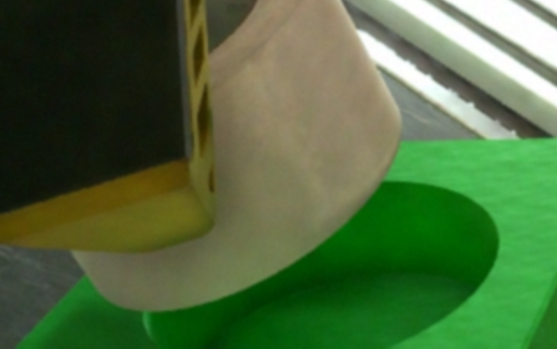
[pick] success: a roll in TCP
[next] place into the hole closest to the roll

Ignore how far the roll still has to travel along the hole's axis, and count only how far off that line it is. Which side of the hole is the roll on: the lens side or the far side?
the far side

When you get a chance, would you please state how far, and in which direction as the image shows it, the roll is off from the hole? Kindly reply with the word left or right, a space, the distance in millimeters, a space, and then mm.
left 10.0 mm

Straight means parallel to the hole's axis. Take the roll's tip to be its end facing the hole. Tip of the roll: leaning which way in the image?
Right

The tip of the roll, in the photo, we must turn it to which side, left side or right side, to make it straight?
left

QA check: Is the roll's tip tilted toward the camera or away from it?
The tip is tilted 3° away from the camera.

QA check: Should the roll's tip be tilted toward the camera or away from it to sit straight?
The tip should be tilted 3° toward the camera.
